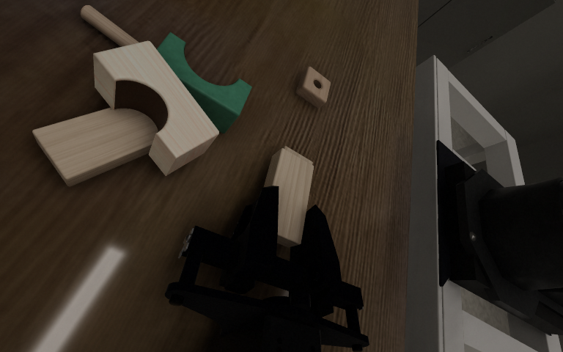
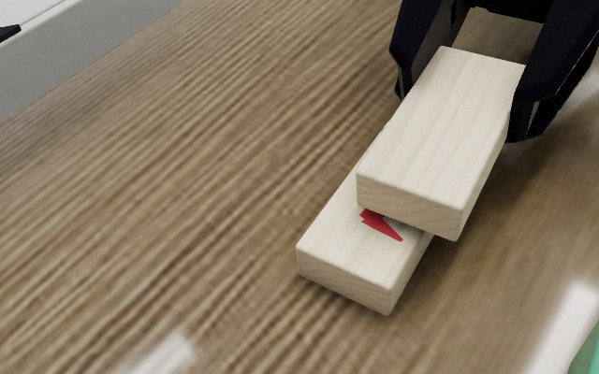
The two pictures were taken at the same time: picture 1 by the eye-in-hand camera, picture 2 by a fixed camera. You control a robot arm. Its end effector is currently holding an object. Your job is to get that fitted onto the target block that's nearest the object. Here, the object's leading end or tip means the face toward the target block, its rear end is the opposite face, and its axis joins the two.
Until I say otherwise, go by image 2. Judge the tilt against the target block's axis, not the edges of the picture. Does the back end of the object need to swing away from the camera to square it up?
Yes

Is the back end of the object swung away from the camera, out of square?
No

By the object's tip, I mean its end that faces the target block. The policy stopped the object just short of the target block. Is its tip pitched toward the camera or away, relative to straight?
Its tip is pitched away from the camera.

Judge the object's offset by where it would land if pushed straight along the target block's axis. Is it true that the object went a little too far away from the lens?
Yes

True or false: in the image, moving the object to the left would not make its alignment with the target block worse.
True

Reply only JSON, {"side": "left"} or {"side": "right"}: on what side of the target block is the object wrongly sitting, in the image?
{"side": "right"}
